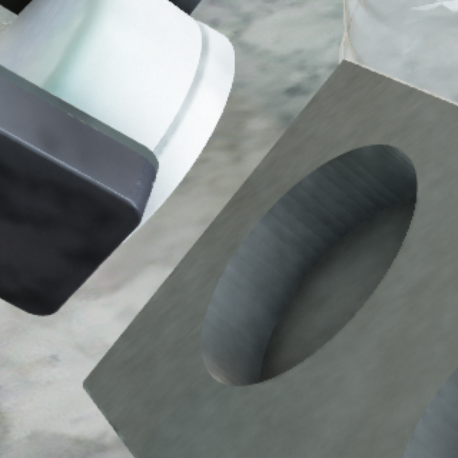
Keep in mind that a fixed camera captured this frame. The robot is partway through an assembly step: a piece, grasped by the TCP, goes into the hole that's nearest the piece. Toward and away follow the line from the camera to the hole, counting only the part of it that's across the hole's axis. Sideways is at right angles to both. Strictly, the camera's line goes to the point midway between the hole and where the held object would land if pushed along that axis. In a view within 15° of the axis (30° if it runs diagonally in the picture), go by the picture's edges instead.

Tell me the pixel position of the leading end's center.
[132, 154]

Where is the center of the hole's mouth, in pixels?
[304, 263]

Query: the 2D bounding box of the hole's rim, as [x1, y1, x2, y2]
[201, 144, 416, 385]

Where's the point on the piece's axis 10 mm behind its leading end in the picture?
[55, 94]

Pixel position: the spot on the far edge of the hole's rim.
[255, 224]

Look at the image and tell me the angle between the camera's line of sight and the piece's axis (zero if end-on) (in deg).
69°

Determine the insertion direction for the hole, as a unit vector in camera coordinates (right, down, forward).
[0.75, 0.54, 0.38]

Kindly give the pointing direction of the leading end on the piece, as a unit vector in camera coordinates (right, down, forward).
[0.76, 0.53, 0.38]

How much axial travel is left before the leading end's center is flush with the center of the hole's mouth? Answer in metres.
0.0213 m

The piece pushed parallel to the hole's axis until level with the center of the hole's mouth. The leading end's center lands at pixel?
[282, 275]

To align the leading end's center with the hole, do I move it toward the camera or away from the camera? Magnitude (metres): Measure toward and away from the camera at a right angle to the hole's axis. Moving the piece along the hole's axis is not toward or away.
toward, 0.0020 m

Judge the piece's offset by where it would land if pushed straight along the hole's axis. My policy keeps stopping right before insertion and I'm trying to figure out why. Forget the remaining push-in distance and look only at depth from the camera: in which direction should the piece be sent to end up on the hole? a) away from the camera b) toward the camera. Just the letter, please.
b

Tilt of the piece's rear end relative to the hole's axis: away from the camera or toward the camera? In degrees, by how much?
0°

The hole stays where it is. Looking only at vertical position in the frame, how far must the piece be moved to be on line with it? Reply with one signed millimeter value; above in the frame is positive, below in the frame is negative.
+2.4 mm

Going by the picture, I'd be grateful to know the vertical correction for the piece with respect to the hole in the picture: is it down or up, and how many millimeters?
Up, 2.4 mm
